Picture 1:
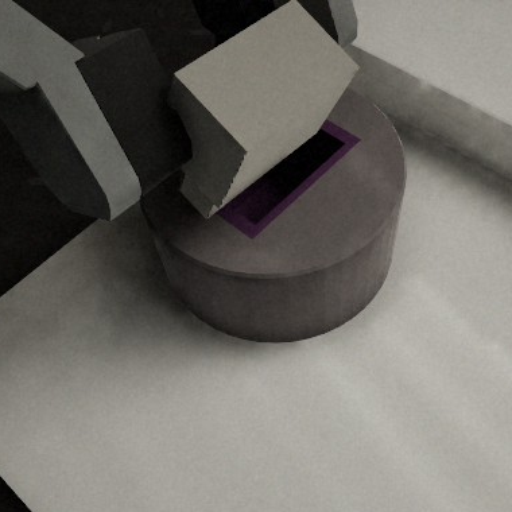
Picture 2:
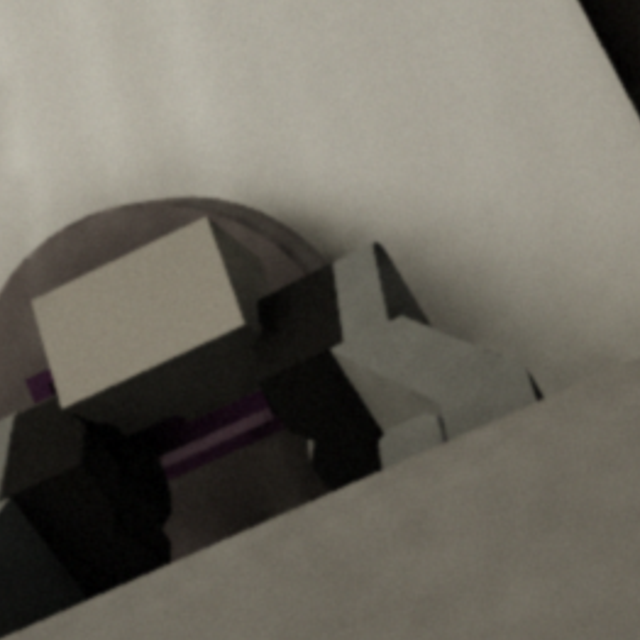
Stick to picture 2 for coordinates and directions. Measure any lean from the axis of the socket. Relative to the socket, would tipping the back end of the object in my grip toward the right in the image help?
Yes
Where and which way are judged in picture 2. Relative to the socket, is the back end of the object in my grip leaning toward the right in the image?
No
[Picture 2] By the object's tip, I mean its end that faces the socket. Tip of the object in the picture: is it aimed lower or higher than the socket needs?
lower
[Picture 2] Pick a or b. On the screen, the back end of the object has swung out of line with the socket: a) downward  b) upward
b
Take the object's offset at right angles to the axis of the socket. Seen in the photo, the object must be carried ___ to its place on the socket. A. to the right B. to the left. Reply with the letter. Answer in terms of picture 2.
B
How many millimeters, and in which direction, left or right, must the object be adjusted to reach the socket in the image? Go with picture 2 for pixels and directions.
9.2 mm, left
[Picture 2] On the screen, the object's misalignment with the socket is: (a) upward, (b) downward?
(a) upward
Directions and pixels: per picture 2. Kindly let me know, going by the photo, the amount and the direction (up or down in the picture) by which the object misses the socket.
Up, 5.2 mm
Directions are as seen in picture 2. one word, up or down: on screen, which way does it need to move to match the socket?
down
